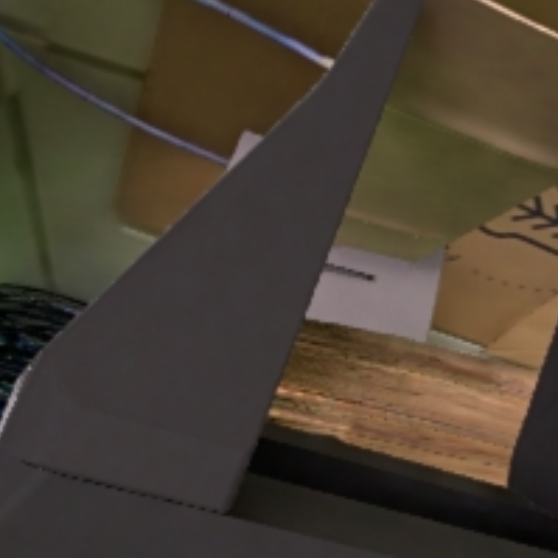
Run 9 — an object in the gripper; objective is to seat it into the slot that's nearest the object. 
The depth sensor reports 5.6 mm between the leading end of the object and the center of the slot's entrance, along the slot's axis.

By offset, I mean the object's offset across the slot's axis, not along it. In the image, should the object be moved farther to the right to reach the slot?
No
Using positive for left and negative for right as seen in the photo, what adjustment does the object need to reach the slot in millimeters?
+12.5 mm
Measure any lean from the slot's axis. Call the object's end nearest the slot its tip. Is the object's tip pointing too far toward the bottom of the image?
Yes
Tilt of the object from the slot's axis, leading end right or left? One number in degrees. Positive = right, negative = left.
0
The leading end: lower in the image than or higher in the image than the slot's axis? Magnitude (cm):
higher, 0.49 cm
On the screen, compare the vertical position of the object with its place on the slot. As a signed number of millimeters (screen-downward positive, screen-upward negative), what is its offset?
-4.9 mm
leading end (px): (350, 246)
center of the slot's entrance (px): (309, 261)
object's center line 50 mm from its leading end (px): (388, 213)
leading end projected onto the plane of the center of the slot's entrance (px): (347, 247)
